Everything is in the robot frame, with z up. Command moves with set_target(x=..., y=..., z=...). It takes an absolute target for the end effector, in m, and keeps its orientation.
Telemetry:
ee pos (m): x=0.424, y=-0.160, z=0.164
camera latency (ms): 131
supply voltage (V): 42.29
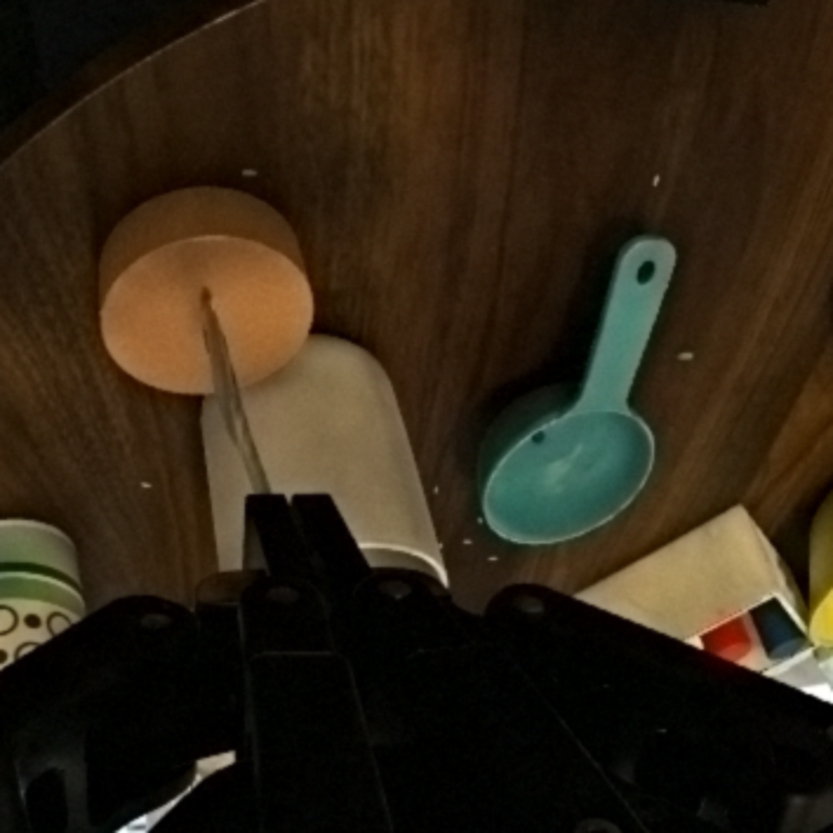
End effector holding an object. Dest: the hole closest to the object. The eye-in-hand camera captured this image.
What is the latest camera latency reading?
131 ms
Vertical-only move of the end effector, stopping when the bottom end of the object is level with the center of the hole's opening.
set_target(x=0.424, y=-0.160, z=0.128)
